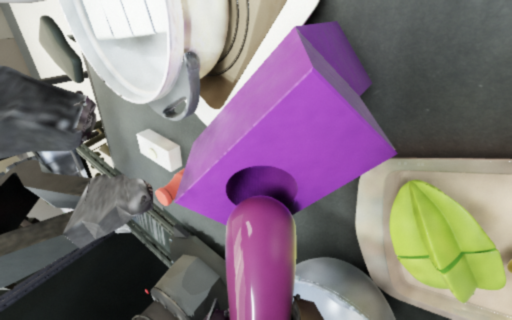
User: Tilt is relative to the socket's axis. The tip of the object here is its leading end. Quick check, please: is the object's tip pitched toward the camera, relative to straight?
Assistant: Yes
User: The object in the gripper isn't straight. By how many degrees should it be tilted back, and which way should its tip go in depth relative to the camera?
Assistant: 20°, tip away from the camera
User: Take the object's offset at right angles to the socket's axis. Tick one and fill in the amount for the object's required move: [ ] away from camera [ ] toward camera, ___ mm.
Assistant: Toward camera, 1.9 mm
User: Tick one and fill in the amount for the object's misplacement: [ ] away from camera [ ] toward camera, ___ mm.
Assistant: Away from camera, 1.9 mm
